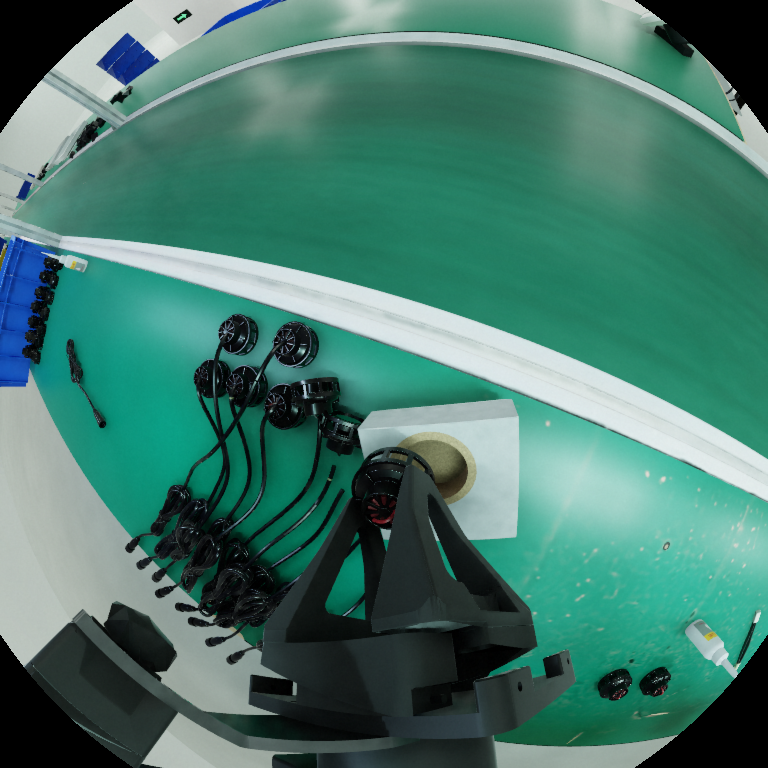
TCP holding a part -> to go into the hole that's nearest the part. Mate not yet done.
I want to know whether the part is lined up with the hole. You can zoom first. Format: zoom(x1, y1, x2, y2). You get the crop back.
zoom(330, 340, 560, 570)
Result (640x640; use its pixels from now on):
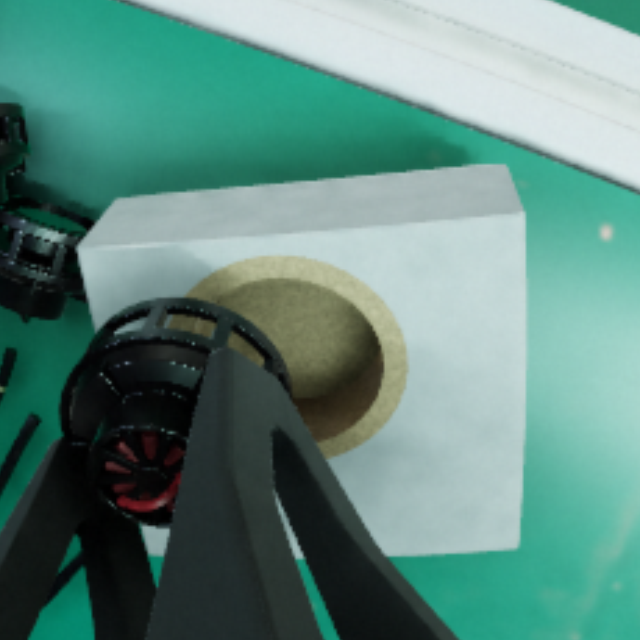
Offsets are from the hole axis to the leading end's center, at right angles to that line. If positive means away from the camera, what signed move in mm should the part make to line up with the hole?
+3.5 mm
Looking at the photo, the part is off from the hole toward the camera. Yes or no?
Yes
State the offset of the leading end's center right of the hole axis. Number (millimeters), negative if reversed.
-16.6
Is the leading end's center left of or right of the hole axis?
Left
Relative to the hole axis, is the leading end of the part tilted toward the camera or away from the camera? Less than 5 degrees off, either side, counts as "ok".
ok
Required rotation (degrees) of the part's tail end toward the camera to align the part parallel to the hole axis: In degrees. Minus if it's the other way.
+1
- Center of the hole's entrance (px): (284, 366)
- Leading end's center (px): (186, 388)
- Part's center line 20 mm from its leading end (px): (160, 456)
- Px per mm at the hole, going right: 4.9
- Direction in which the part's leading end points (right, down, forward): [0.24, -0.30, 0.92]
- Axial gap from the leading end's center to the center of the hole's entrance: 22.4 mm
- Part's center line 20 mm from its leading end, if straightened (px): (159, 454)
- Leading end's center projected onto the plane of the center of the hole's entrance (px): (210, 329)
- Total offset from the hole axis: 17.0 mm
